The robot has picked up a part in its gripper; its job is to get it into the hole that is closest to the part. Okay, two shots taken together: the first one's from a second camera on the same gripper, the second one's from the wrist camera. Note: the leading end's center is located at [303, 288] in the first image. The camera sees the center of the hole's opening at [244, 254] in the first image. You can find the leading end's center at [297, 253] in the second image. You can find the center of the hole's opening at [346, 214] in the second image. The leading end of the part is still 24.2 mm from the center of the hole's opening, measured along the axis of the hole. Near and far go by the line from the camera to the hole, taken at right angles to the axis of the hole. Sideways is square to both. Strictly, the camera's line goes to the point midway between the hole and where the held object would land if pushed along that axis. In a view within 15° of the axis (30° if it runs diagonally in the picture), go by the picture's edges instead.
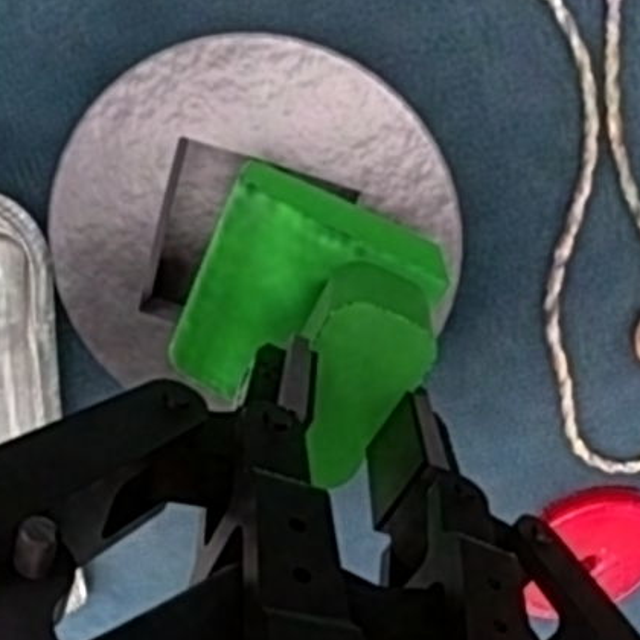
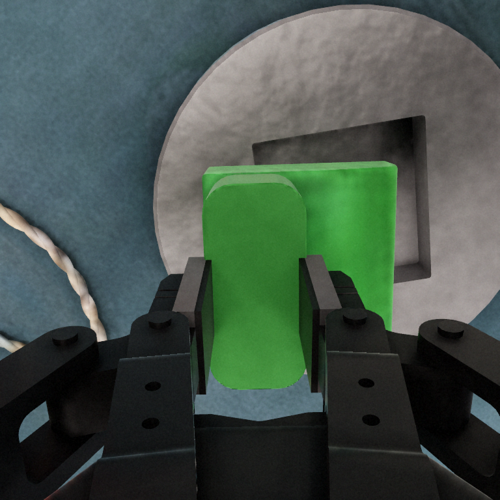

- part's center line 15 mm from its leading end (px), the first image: [298, 312]
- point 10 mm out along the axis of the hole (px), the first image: [239, 263]
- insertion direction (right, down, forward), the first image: [0.03, -0.32, 0.95]
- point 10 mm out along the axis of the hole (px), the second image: [351, 222]
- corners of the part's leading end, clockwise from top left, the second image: [207, 166], [386, 160], [381, 333], [215, 338]
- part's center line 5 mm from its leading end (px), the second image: [299, 256]
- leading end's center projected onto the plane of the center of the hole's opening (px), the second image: [291, 230]
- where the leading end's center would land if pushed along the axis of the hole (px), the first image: [308, 265]
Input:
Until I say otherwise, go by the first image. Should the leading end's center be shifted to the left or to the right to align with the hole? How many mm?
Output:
22.7 mm left
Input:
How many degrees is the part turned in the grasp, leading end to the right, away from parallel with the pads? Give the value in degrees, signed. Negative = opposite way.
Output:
0
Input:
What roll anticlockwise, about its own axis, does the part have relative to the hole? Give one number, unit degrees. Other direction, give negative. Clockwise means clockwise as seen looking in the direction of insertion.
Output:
-7
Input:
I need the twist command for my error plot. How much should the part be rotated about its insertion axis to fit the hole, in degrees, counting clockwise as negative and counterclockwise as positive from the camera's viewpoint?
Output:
7°
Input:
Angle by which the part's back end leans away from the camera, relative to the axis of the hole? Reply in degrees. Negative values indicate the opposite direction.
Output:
8
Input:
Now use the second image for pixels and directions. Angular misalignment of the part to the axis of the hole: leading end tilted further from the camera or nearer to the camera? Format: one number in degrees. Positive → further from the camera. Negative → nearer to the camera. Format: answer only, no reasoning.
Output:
8
